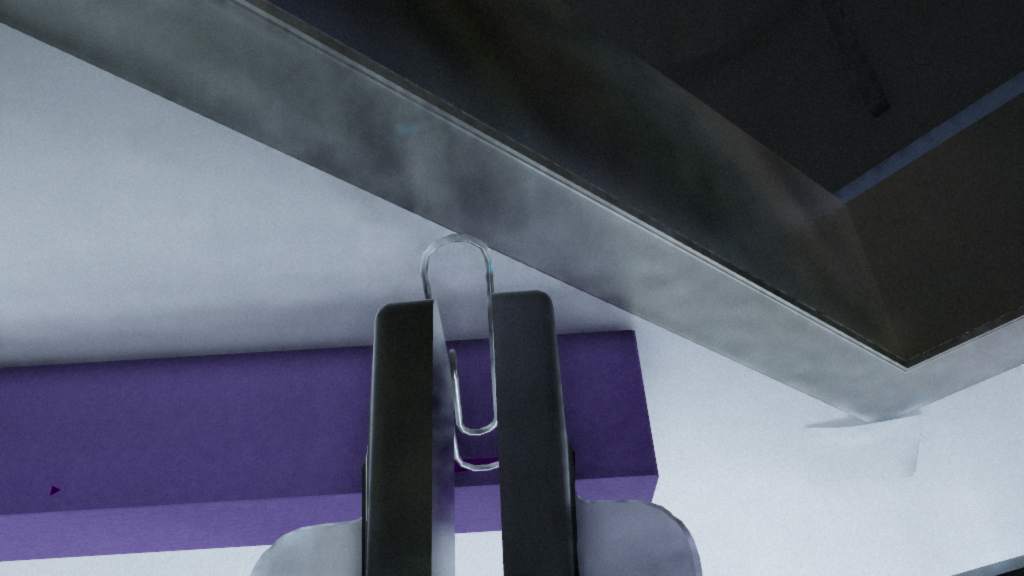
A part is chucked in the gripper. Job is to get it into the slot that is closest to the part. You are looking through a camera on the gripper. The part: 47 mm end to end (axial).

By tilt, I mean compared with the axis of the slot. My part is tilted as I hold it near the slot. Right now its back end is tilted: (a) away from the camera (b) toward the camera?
a
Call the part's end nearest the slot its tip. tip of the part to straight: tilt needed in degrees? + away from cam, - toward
+11.4°
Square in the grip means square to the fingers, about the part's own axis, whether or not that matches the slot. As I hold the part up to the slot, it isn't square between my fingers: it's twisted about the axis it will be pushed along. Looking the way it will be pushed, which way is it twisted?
Counterclockwise
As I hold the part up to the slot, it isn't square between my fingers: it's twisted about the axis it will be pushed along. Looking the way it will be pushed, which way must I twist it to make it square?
Clockwise
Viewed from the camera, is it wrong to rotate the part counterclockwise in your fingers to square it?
Yes
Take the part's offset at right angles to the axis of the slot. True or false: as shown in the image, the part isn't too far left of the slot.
True
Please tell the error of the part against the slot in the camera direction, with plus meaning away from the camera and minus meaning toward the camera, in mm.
-1.6 mm
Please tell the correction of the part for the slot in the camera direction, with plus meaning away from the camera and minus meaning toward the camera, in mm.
+1.6 mm
